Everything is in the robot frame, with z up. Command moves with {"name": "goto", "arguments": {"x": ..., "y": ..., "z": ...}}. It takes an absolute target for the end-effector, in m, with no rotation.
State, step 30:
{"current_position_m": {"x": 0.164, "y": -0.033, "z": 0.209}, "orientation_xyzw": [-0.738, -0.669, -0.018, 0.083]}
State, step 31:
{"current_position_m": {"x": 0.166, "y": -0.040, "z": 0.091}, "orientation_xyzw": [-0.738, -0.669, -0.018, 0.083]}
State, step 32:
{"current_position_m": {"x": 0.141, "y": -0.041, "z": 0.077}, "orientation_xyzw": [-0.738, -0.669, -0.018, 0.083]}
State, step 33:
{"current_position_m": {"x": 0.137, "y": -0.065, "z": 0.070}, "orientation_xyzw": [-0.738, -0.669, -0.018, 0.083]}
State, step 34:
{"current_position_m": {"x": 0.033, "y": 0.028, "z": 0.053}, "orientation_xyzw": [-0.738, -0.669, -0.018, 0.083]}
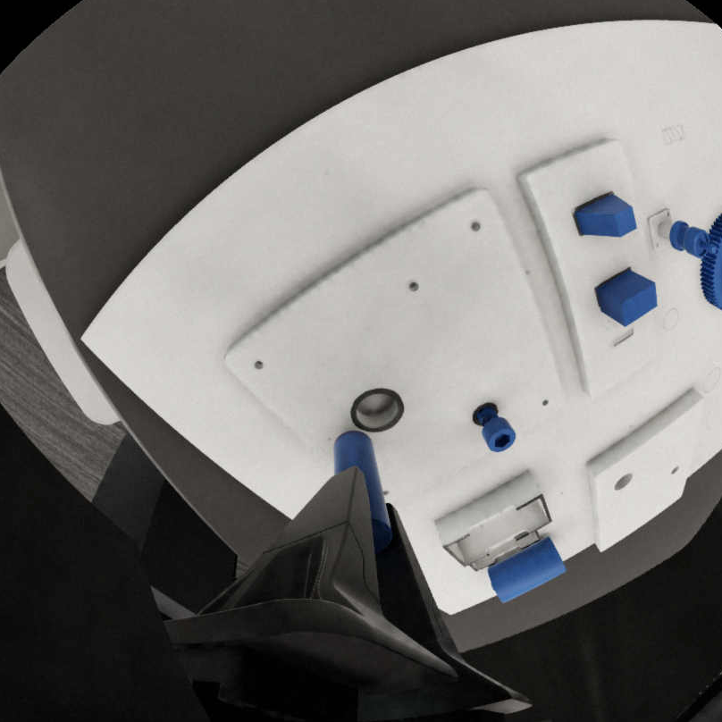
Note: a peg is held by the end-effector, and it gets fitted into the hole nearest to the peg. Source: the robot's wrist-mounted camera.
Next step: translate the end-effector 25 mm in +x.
{"name": "goto", "arguments": {"x": 0.058, "y": 0.028, "z": 0.053}}
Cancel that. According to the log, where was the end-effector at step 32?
{"x": 0.141, "y": -0.041, "z": 0.077}
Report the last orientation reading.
[-0.738, -0.669, -0.018, 0.083]
